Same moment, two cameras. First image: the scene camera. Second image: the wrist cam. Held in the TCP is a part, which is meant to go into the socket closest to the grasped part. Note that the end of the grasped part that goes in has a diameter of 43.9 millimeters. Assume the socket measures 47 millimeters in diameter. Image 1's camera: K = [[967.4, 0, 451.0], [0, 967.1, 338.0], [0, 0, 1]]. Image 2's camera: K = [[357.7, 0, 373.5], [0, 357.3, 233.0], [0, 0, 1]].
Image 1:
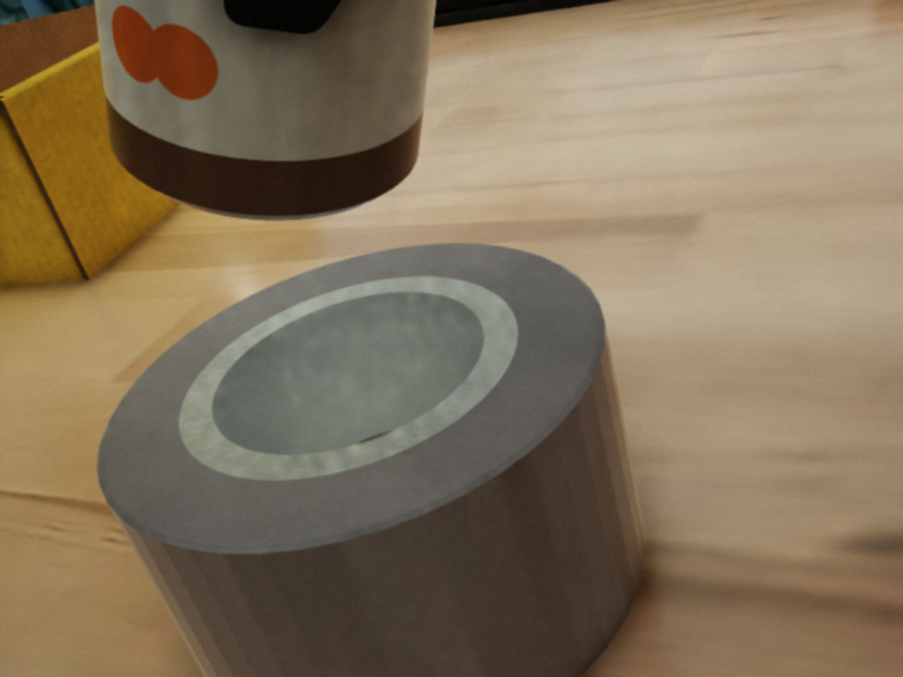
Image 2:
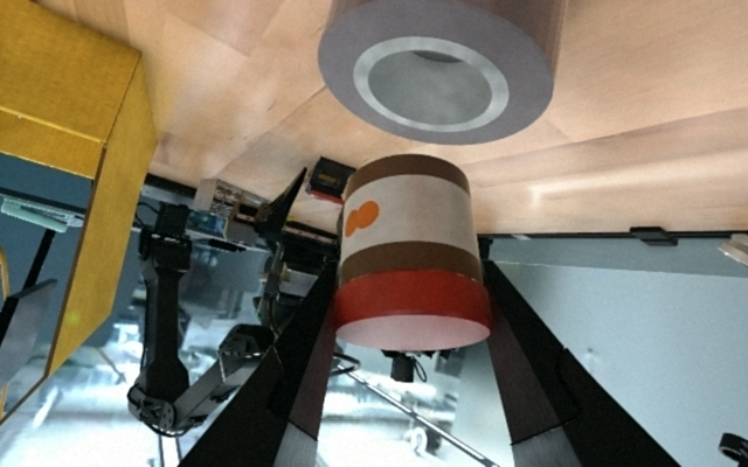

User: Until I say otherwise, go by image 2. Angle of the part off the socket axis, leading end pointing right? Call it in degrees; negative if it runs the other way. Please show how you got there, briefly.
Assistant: Leading end at (406, 190)
50 mm back along its center line: (411, 329)
If it were straight, that would be at (374, 328)
The difference has a component of 33.4 px right
At about 3.17 px/mm, that's 33.4 / 3.17 = 10.5 mm
Its back end leans asin(10.5 / 50) = 12° that way, so its leading end points left
Answer: -12
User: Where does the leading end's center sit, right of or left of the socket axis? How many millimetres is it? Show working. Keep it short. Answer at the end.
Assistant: Leading end at (406, 190), socket at (427, 93)
Gap along the axis ≈ 39.3 mm
Pushed straight in, it lands at (428, 93)
Its miss has a component of 0.9 px right
Scale that way ≈ 2.63 px/mm
Offset = 0.9 / 2.63 = 0.3 mm
Answer: Right, 0.3 mm
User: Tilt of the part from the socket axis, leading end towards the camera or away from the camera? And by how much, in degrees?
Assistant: Away, 19°
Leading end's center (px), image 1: (268, 146)
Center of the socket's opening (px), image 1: (347, 364)
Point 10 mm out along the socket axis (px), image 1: (329, 313)
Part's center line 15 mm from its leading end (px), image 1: (269, 48)
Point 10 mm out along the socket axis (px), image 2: (422, 117)
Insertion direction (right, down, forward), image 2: [0.23, -0.96, 0.16]
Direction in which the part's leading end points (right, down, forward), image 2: [0.02, -0.88, 0.48]
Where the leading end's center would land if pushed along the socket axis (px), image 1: (347, 365)
